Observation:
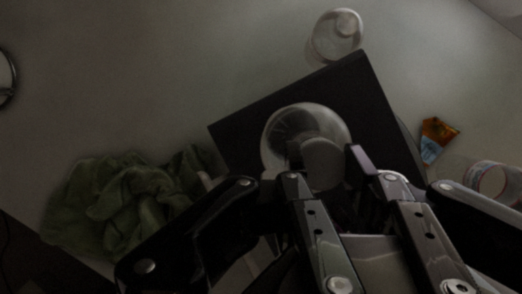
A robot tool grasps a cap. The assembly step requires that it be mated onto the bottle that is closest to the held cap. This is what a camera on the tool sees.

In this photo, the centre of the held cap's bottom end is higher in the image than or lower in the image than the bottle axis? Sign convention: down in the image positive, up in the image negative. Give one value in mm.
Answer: 2
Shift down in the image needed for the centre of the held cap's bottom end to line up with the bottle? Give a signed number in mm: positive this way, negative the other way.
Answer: -2
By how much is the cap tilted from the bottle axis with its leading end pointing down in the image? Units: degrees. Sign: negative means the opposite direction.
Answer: 0
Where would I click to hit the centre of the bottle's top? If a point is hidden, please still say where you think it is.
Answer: (312, 155)
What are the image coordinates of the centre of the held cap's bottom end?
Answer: (317, 161)
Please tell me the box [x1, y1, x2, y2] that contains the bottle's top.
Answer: [288, 131, 336, 178]
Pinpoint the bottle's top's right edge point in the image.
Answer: (336, 155)
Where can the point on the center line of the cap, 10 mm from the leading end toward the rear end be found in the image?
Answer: (320, 165)
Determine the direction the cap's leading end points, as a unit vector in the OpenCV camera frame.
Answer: [0.02, -0.11, 0.99]
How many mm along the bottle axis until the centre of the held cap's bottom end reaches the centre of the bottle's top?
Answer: Hard to tell when looking along the axis: probably 0 to 20 mm. A look from the side would settle it.
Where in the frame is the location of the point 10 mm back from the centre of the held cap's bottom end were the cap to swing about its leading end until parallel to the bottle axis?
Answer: (320, 165)
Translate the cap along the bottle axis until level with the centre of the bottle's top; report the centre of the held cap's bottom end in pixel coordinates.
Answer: (314, 158)
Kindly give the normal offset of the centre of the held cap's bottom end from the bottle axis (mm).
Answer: 2
